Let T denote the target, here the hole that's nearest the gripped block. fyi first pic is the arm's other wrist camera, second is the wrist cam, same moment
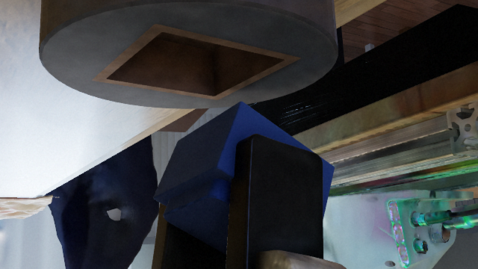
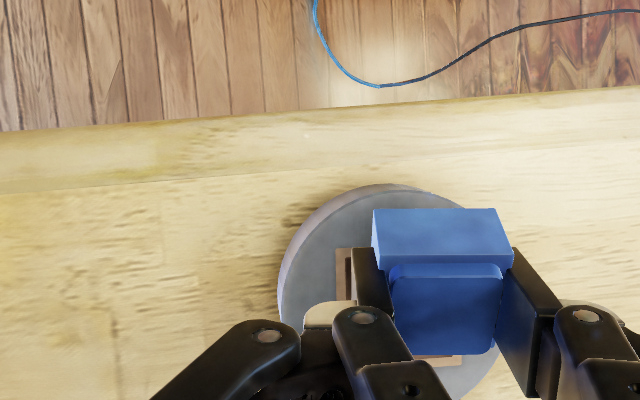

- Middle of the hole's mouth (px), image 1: (192, 69)
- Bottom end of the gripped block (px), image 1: (252, 153)
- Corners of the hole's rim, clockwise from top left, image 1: (105, 78), (161, 31), (285, 59), (214, 96)
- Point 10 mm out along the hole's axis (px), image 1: (193, 107)
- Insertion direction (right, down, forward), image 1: [-0.04, -0.97, 0.23]
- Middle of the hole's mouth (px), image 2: (399, 308)
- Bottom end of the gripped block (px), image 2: (428, 255)
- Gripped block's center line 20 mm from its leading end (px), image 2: (441, 307)
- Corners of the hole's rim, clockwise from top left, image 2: (345, 257), (452, 252), (452, 356), (347, 364)
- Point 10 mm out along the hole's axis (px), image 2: (408, 317)
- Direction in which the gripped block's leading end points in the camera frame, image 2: [-0.01, -0.56, 0.83]
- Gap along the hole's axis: 19 mm
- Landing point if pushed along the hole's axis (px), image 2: (410, 242)
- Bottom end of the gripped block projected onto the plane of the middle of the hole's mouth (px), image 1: (249, 85)

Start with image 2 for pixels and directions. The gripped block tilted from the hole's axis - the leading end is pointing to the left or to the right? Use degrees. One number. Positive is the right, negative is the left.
5

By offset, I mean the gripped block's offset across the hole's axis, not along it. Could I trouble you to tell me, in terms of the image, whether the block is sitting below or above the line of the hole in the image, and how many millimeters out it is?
Above, 20 mm

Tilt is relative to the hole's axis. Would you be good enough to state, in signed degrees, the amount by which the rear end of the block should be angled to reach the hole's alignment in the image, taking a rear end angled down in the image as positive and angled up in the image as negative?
-27°

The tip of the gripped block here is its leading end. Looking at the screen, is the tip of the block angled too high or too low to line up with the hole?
Too high

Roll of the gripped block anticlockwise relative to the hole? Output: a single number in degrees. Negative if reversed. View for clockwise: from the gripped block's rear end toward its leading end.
0

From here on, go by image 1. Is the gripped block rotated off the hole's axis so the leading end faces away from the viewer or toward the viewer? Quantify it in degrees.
Away, 21°

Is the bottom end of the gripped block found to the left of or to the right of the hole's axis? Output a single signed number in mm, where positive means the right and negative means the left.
15

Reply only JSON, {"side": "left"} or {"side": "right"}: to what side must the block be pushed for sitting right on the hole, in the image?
{"side": "left"}
